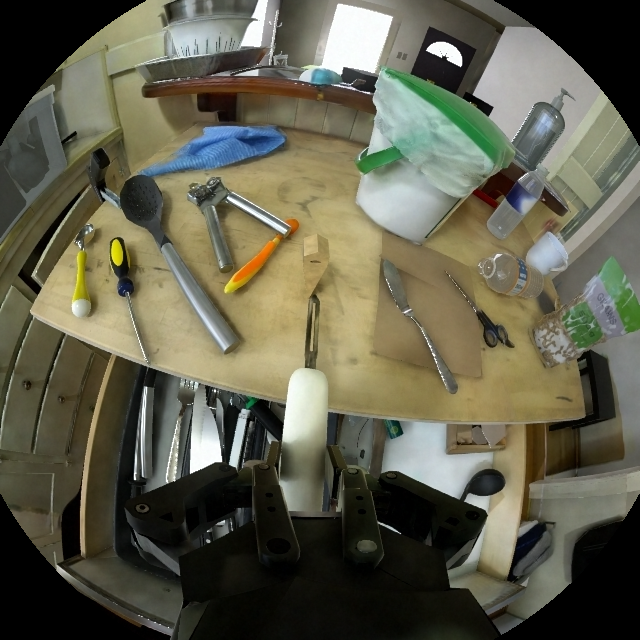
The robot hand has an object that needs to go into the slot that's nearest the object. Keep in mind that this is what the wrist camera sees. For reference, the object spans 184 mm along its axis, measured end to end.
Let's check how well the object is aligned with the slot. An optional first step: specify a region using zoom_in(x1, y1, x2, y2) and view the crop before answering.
zoom_in(270, 240, 370, 340)
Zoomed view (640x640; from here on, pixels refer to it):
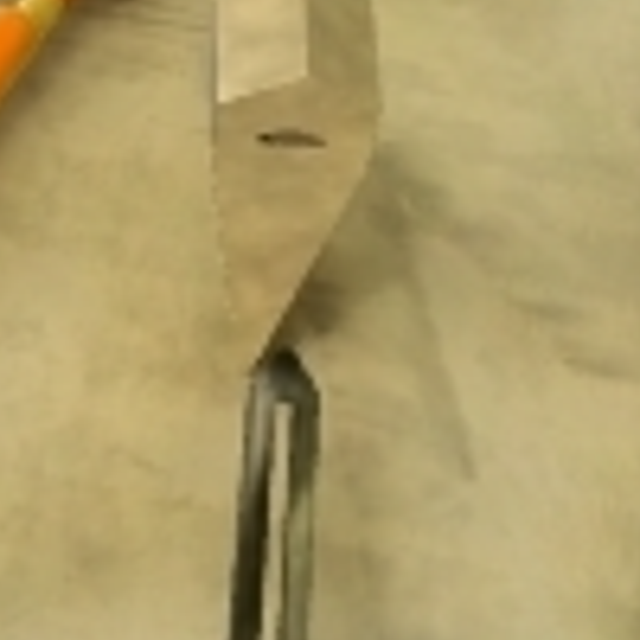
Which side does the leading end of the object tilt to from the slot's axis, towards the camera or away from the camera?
Away
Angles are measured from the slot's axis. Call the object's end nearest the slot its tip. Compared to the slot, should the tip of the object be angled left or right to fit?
Left.
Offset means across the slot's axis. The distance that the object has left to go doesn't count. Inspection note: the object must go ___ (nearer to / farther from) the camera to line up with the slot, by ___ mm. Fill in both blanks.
Nearer to, 4.5 mm
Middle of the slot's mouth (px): [294, 138]
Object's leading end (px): [288, 348]
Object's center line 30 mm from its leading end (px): [271, 538]
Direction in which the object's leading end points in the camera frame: [0.06, -0.85, 0.52]
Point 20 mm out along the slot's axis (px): [299, 248]
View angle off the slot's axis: 50°
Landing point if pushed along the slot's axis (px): [280, 158]
